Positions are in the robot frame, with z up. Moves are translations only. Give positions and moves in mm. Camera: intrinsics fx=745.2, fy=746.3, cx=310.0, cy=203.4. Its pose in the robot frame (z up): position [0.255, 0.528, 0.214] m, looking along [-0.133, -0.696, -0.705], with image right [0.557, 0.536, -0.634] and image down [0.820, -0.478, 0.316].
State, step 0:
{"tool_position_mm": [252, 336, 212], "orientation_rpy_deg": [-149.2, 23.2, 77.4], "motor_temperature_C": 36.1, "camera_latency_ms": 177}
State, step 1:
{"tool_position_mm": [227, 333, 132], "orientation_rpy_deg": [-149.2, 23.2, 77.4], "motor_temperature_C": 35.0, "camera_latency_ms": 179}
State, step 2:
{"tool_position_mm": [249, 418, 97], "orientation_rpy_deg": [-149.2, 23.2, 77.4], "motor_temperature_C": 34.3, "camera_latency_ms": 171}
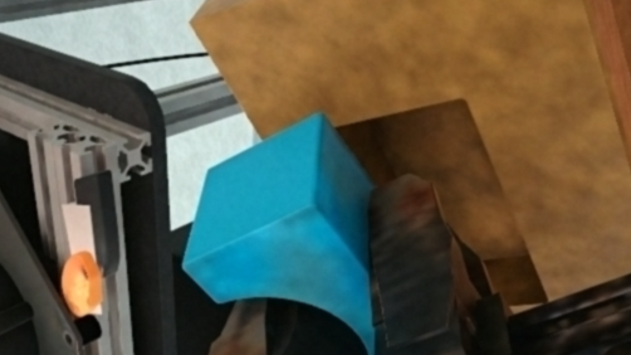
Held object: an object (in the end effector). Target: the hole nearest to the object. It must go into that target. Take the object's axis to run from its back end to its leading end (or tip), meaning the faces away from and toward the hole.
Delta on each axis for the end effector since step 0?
[-3, 82, -115]

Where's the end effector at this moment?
[249, 418, 97]
